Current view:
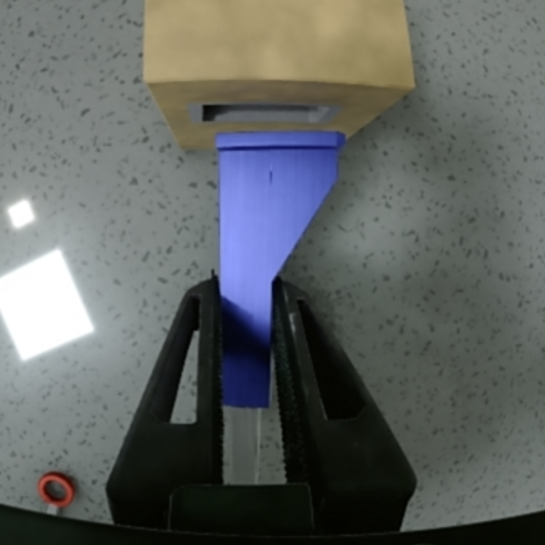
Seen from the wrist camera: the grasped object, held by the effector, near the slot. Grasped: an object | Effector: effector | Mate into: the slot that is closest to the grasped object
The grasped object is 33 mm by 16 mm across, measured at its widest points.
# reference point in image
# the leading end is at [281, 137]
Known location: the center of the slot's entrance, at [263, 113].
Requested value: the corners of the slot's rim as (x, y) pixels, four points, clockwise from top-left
[199, 105], [331, 106], [317, 122], [202, 121]

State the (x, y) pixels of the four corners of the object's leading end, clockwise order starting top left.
[214, 132], [346, 130], [341, 143], [226, 144]

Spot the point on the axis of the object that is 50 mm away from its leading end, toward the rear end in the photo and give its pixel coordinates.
[281, 322]

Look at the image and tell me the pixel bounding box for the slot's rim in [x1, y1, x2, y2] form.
[199, 105, 331, 122]

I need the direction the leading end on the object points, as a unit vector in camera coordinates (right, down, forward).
[-0.01, -0.99, -0.16]

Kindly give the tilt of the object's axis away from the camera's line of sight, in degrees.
77°

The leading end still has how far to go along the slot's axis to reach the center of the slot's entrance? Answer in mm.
7.3 mm

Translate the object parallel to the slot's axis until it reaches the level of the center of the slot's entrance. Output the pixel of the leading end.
[280, 111]

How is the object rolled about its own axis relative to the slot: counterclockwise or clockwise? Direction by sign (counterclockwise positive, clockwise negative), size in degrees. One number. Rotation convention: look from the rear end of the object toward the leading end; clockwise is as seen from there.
11

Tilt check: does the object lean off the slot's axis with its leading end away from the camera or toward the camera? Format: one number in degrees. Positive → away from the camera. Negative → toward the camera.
0

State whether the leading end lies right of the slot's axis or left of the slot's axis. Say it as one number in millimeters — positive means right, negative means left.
4.7

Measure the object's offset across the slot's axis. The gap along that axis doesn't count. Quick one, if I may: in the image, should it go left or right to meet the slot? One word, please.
left

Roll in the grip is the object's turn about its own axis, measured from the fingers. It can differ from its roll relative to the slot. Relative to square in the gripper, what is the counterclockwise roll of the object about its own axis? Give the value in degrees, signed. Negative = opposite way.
11
